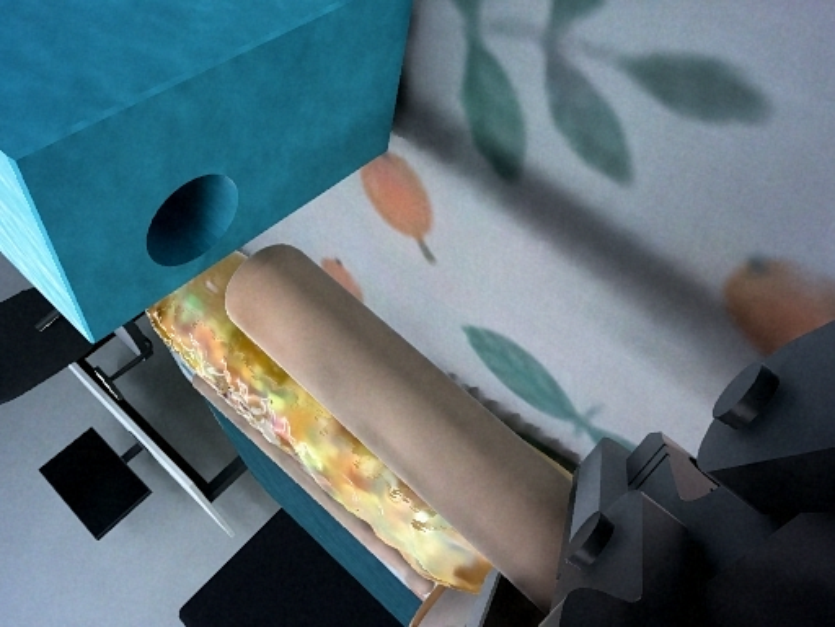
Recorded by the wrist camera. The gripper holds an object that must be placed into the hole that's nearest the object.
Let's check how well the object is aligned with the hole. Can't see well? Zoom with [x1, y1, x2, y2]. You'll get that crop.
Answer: [60, 70, 470, 480]
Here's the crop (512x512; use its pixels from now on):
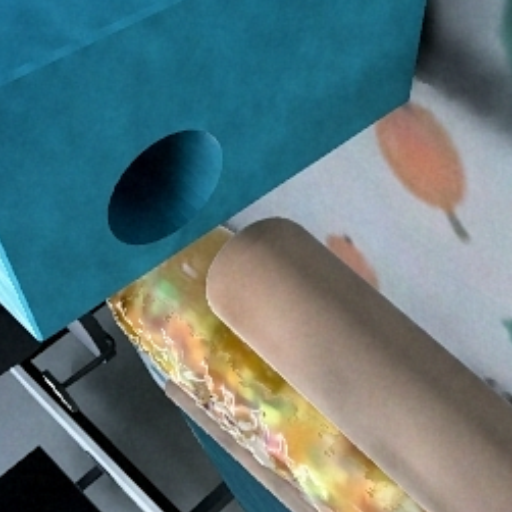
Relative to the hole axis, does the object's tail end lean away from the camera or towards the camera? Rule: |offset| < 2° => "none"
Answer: none
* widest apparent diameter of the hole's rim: 140 px
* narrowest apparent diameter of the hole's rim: 82 px
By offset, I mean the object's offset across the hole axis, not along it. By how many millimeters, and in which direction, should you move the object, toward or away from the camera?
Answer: 7.3 mm toward the camera
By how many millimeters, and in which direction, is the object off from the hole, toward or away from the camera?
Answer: 7.3 mm away from the camera
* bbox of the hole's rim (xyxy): [107, 129, 222, 245]
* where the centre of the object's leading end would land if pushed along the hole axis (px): [191, 210]
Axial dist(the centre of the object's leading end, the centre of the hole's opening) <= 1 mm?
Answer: no
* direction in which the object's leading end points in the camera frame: [-0.74, -0.61, 0.29]
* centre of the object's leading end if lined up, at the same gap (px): [216, 231]
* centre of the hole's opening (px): [167, 189]
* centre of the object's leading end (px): [237, 250]
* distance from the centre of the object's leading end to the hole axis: 7.3 mm
